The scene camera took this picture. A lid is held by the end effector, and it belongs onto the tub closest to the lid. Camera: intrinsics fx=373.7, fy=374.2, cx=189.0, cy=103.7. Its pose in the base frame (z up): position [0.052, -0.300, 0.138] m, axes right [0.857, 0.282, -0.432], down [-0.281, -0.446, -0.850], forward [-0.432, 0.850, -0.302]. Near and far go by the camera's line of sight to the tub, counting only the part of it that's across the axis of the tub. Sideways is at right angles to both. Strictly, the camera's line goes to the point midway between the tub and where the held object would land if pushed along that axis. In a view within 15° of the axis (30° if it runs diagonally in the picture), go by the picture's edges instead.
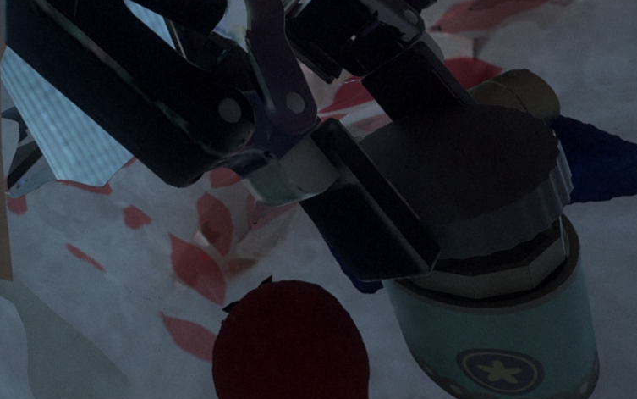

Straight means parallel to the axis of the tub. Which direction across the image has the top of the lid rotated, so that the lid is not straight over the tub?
Left
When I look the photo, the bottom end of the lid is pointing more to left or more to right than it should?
right
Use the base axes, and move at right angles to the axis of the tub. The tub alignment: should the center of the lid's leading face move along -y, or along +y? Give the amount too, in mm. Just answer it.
0 mm
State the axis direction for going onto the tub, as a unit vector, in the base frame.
[0.00, 0.00, -1.00]
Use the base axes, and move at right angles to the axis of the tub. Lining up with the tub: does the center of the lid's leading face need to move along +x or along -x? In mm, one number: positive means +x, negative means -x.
0
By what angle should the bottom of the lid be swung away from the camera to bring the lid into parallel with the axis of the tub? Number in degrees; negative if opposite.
1
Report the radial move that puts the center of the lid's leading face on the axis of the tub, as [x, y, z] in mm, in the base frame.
[0.4, -0.5, 0.0]
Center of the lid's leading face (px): [443, 186]
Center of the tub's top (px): [451, 209]
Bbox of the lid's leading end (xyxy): [350, 131, 573, 259]
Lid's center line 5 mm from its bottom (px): [436, 171]
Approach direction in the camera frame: [0.43, 0.85, 0.30]
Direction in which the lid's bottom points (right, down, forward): [0.51, 0.83, 0.23]
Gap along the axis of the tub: 8 mm
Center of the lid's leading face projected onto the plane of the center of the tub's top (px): [449, 208]
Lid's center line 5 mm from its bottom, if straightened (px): [438, 170]
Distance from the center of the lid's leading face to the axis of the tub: 1 mm
